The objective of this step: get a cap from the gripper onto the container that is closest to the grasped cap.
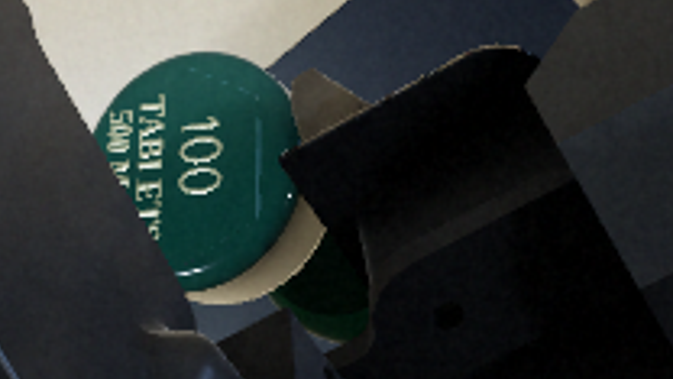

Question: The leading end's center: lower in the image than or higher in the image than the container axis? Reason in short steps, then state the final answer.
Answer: Leading end at (229, 189), container at (329, 235)
Gap along the axis ≈ 31.2 mm
Pushed straight on, it lands at (277, 185)
Its miss has a component of 49.6 px up in the image
Scale that way ≈ 5.09 px/mm
Offset = 49.6 / 5.09 = 9.7 mm
So: Higher

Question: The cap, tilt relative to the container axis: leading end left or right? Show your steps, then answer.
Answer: Leading end at (229, 189)
10 mm back along its center line: (205, 175)
If it were straight, that would be at (210, 190)
The difference has a component of 6.6 px left
At about 5.7 px/mm, that's 6.6 / 5.7 = 1.2 mm
Its rear end leans asin(1.2 / 10) = 7° that way, so its leading end points right
So: Right

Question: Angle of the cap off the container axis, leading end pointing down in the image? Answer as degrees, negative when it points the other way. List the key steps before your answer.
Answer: Leading end at (229, 189)
10 mm back along its center line: (205, 175)
If it were straight, that would be at (210, 190)
The difference has a component of 14.6 px up in the image
At about 6.09 px/mm, that's 14.6 / 6.09 = 2.4 mm
Its rear end leans asin(2.4 / 10) = 14° that way, so its leading end points down in the image
So: 14

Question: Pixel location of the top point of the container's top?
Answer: (329, 155)

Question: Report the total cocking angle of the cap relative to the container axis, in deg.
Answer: 15
